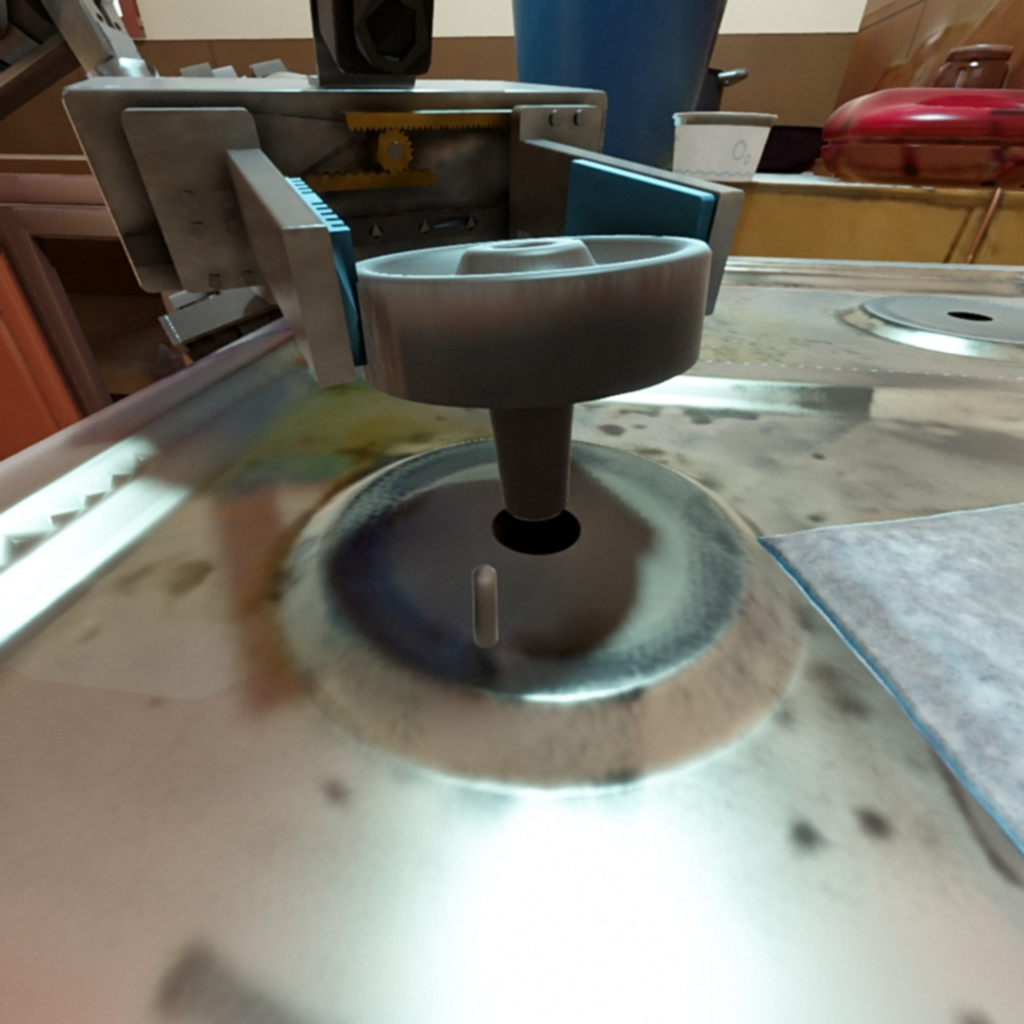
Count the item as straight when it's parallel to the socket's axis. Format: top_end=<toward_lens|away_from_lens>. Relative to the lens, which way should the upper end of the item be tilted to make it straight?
top_end=toward_lens

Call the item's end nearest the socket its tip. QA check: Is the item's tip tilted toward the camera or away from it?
The tip is tilted 2.9° toward the camera.

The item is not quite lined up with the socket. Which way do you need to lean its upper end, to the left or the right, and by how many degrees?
To the right, 4.4°

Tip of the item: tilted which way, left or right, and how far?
4.4° to the right
